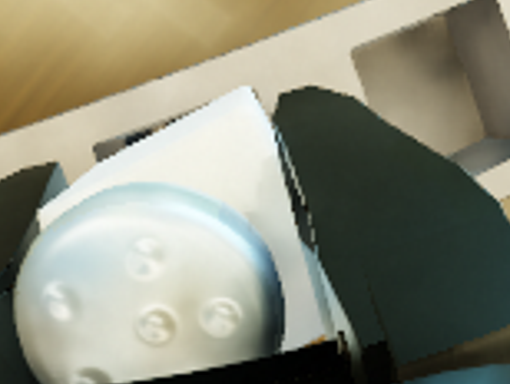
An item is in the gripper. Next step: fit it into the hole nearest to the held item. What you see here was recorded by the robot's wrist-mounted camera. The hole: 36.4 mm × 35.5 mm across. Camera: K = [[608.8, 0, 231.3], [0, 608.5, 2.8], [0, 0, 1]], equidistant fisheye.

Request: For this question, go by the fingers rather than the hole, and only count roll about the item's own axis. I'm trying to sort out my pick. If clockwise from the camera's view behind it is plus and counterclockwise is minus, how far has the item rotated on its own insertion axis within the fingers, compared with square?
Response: -14°
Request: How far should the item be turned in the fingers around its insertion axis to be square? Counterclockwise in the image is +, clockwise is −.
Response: -14°
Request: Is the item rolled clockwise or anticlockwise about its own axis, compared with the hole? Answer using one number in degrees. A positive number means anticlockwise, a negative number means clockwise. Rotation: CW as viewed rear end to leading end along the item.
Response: 8
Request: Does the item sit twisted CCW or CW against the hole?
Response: It sits twisted 8° CCW.
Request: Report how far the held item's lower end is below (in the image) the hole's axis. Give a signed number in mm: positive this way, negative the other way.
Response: 0.6
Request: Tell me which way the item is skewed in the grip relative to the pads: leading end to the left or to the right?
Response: left
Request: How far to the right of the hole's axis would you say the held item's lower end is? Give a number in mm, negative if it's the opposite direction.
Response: 2.1
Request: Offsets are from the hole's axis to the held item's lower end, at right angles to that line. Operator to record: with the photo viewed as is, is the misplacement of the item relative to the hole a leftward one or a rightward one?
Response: Rightward
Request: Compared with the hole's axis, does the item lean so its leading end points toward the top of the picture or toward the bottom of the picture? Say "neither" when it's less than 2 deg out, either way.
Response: neither
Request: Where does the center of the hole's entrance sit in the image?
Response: (200, 199)
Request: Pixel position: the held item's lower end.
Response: (210, 202)
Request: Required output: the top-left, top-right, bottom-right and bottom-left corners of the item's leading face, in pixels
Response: (91, 167), (247, 83), (331, 232), (175, 314)
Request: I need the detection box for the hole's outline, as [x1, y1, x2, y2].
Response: [87, 85, 316, 305]
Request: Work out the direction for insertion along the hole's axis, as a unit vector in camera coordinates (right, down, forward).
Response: [0.01, 0.18, 0.98]
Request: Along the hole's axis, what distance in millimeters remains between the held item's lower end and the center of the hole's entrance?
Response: Can't tell exactly when looking along the axis: probably 0 to 7 mm. A side view would help.
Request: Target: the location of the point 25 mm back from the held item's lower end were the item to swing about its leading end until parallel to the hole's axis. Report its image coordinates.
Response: (203, 226)
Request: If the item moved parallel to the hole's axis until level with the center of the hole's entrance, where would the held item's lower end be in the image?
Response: (211, 201)
